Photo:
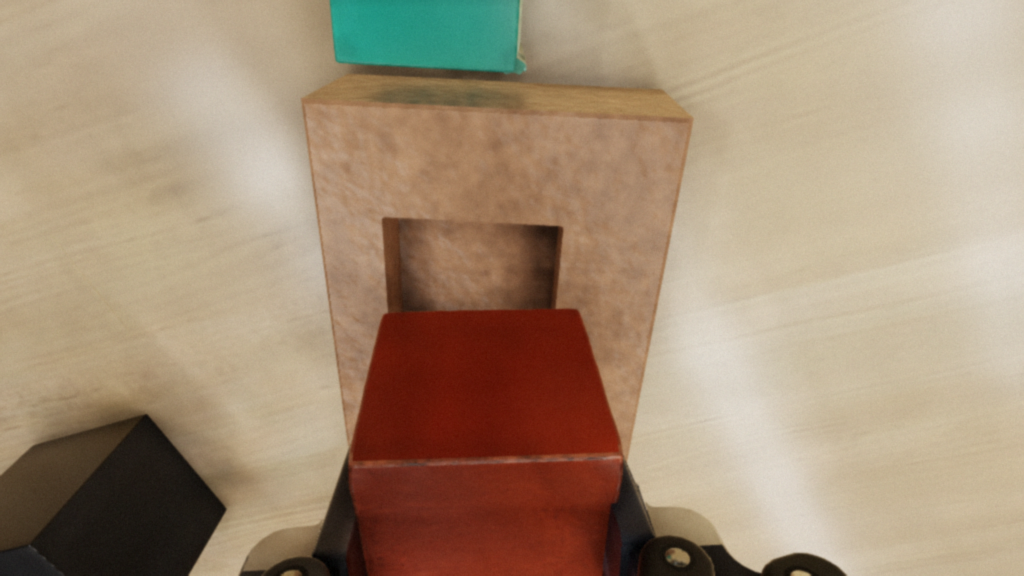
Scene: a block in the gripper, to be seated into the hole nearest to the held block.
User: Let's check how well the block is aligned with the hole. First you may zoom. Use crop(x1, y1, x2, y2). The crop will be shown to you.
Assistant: crop(210, 16, 770, 576)
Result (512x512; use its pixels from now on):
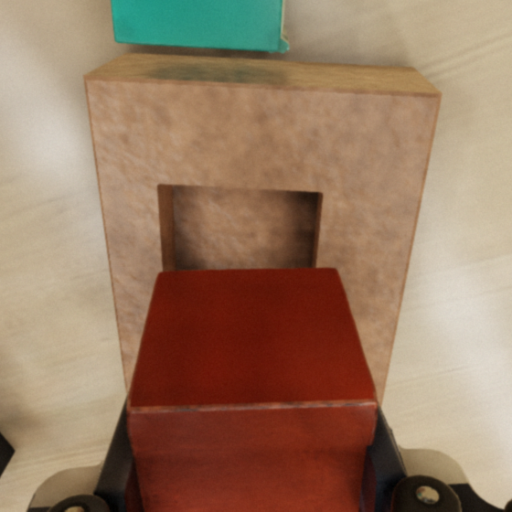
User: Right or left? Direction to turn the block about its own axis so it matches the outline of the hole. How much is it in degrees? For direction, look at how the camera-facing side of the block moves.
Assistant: Right, 2°
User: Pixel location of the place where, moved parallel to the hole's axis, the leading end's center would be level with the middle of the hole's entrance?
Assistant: (255, 291)
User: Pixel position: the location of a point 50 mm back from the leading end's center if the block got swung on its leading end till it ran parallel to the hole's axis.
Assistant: (229, 483)
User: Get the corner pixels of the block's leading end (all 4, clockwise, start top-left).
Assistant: (156, 269), (338, 265), (326, 394), (171, 399)
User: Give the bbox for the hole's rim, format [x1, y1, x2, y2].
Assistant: [155, 183, 323, 325]
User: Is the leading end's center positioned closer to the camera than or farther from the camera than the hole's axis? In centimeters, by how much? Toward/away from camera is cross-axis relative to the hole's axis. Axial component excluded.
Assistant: Farther, 1.19 cm
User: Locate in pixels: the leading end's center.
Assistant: (249, 337)
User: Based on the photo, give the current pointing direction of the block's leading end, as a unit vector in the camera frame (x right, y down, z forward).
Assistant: [-0.06, -0.50, 0.87]
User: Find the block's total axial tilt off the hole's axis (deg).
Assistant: 6°
